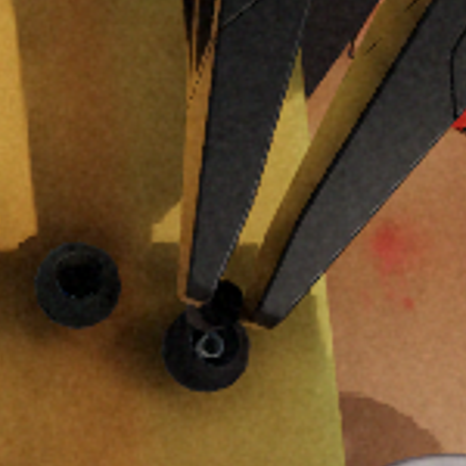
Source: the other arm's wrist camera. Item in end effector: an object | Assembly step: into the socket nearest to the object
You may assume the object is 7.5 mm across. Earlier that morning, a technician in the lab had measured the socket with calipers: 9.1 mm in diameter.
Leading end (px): (206, 310)
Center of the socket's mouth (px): (214, 342)
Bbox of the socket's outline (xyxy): [191, 319, 238, 365]
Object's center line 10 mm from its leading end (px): (218, 305)
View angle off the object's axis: 11.7 degrees
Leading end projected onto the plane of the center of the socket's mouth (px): (193, 322)
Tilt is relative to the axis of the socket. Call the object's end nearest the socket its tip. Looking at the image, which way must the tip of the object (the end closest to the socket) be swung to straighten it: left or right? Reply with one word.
left
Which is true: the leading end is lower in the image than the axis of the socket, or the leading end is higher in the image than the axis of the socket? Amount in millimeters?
3.8 mm higher
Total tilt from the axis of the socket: 10.6 degrees
